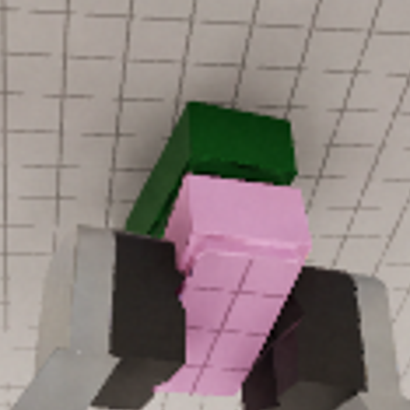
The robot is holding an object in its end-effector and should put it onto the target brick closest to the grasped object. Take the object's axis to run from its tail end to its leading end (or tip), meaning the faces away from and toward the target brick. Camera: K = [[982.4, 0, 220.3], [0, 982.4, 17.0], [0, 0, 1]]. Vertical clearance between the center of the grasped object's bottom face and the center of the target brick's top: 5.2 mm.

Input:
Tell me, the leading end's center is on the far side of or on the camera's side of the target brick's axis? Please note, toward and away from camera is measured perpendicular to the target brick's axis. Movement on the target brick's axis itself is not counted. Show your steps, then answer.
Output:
Leading end at (211, 260), target brick at (207, 239)
Gap along the axis ≈ 5.2 mm
Pushed straight on, it lands at (209, 228)
Its miss has a component of 11.0 px towards the camera
Scale that way ≈ 3.92 px/mm
Offset = 11.0 / 3.92 = 2.8 mm
Answer: camera's side

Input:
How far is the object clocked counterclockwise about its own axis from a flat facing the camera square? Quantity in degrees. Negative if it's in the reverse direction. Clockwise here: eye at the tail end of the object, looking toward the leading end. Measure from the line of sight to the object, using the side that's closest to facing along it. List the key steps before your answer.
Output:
Across its leading end, its midline runs from (156, 254) to (265, 265)
Square to the camera, that would run from (155, 266) to (267, 253)
So it's rolled about 20° clockwise
Answer: -20

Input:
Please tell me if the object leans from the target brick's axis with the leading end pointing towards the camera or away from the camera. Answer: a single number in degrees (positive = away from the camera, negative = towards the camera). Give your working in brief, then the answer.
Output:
If it were straight, the object would be seen about 58° from end-on
It's seen about 51° from end-on
Its tail end leans 58 - 51 = 7° towards the camera, so its leading end points away from the camera
Answer: 7

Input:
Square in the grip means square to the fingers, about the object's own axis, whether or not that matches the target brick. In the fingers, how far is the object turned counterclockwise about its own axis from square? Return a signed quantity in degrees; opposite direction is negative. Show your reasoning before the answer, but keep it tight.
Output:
Across its leading end, its midline runs from (156, 254) to (265, 265)
Square in the fingers, that would run from (158, 250) to (263, 269)
So it's rolled about 5° counterclockwise
Answer: 5

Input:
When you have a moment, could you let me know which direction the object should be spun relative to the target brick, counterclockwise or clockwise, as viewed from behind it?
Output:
Clockwise

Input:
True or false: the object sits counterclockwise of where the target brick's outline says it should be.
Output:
True.
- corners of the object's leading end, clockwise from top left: (186, 173), (301, 188), (233, 334), (130, 324)
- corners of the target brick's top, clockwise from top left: (196, 171), (291, 188), (216, 298), (130, 286)
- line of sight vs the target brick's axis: 57°
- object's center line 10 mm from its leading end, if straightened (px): (215, 326)
